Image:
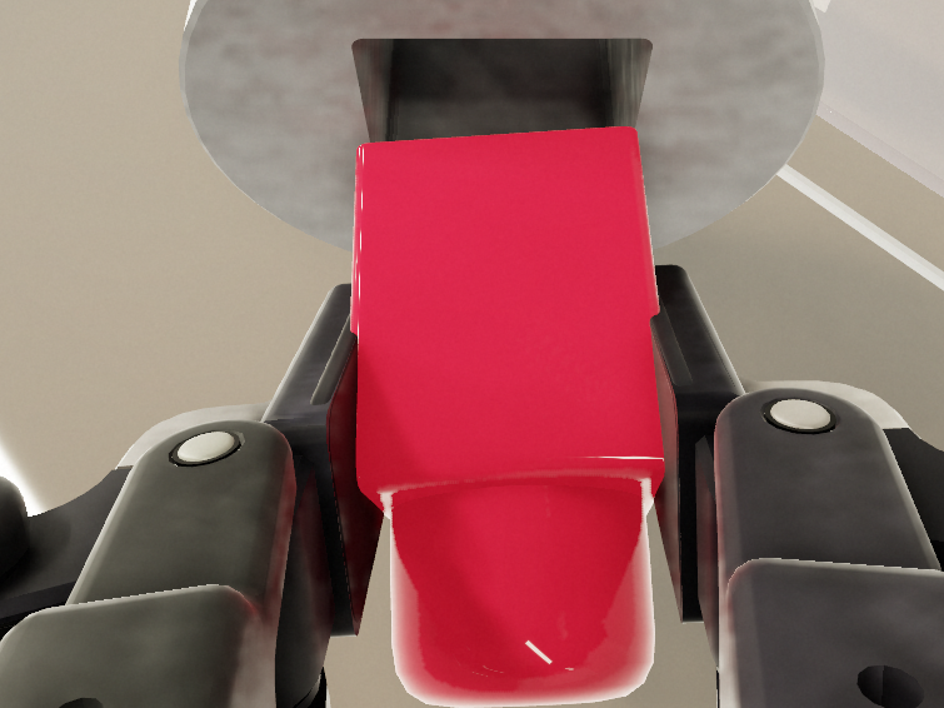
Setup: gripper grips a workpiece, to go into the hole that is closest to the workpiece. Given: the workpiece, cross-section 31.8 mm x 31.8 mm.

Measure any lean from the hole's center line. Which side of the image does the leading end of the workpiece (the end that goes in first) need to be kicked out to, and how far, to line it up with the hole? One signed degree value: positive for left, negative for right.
-1.9°
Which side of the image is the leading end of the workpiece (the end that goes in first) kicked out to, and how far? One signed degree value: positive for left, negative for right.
1.9°
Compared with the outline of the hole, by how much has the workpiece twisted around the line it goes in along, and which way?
Anticlockwise, 3.8°.
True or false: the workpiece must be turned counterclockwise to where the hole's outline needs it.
False
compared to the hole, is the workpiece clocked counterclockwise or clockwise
counterclockwise
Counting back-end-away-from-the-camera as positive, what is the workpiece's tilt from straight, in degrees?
5.1 degrees
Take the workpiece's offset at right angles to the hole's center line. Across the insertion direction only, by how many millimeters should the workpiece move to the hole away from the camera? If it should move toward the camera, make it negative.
-6.2 mm
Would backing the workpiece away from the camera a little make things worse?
Yes
